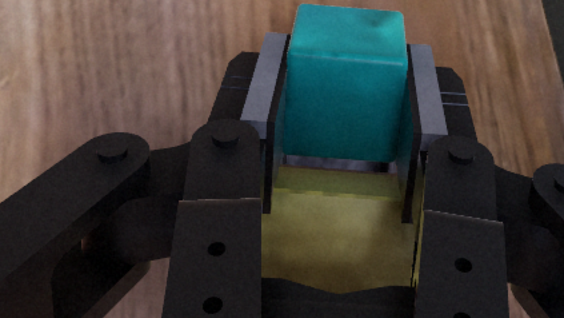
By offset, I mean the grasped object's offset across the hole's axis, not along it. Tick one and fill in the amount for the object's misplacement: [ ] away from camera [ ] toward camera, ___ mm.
Toward camera, 3 mm
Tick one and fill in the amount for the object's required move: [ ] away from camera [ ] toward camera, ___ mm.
Away from camera, 3 mm
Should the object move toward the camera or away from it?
away
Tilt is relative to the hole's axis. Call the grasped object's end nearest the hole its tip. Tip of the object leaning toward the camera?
No
